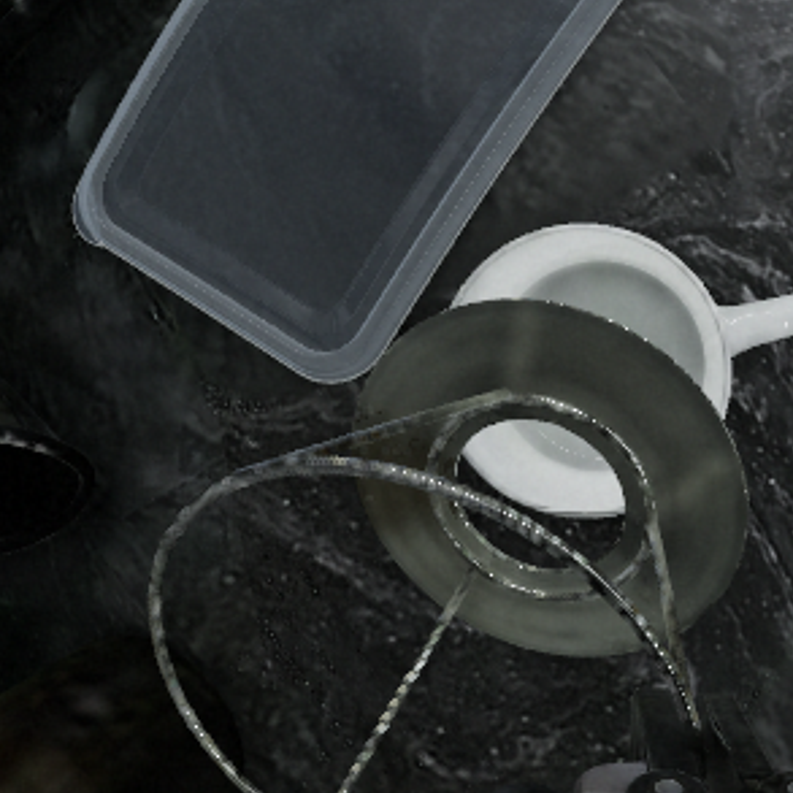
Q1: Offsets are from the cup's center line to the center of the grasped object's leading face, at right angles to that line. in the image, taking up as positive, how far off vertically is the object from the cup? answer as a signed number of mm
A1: -29 mm
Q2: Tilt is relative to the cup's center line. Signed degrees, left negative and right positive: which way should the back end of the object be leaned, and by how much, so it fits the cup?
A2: +12°
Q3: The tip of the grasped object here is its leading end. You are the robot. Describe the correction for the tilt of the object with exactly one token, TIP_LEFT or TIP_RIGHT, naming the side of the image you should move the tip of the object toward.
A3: TIP_LEFT
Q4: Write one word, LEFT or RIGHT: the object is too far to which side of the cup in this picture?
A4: LEFT
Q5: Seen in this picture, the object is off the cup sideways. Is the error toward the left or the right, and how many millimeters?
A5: Toward the left, 8 mm
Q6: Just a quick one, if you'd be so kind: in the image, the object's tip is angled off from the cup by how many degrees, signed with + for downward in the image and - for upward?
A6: -22°
